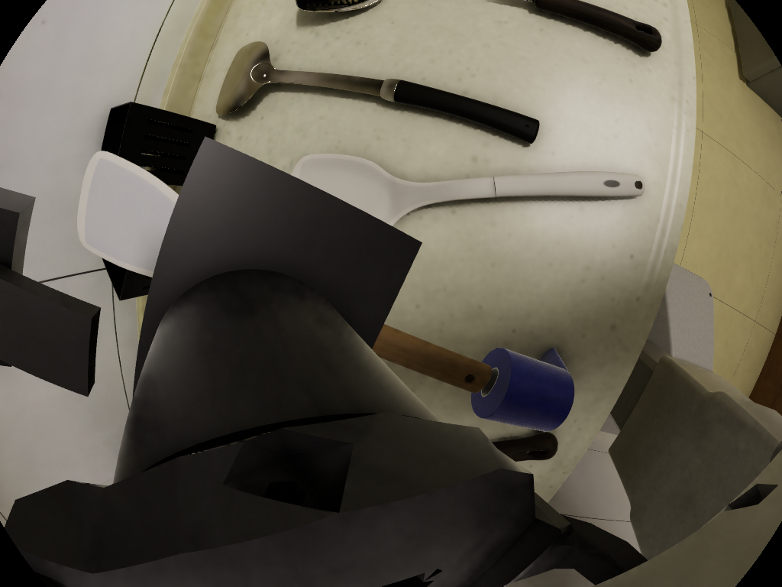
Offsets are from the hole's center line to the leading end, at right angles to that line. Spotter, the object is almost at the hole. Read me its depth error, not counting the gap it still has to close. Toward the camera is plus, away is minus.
+18.6 mm
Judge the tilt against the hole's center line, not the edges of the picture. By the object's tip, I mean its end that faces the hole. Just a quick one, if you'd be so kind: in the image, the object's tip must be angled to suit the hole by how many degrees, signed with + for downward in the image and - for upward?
-2.8°
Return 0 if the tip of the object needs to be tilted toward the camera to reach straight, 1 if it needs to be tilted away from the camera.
0
